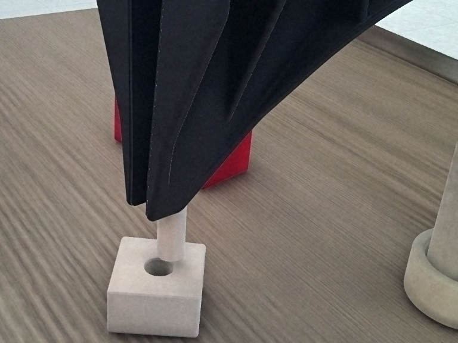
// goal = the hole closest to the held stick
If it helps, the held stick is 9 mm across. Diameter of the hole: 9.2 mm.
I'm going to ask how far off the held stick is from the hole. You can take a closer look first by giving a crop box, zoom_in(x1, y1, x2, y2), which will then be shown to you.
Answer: zoom_in(110, 190, 210, 290)
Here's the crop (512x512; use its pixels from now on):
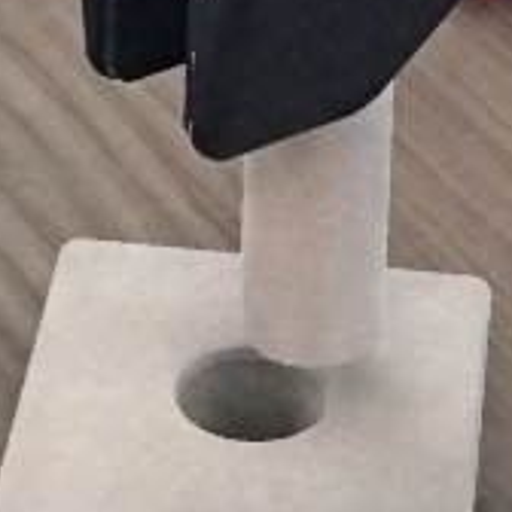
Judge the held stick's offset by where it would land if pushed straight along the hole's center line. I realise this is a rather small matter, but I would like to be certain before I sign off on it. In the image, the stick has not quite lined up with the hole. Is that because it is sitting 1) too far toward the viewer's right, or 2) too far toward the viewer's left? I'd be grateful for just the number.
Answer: 1
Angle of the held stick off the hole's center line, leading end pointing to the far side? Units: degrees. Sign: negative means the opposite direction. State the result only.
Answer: 1
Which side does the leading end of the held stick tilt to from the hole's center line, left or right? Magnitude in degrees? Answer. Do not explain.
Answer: 1° right
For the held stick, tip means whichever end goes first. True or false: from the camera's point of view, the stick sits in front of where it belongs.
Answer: False
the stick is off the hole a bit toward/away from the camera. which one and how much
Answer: away, 2.0 mm
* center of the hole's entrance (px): [253, 389]
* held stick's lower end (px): [312, 327]
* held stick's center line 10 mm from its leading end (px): [315, 197]
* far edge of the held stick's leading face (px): [313, 285]
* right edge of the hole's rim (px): [329, 392]
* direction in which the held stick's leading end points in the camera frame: [-0.06, 0.86, 0.50]
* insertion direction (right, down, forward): [-0.08, 0.87, 0.49]
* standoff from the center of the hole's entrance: 3.5 mm
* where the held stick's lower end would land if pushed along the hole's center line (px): [309, 372]
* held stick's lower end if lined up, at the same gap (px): [255, 344]
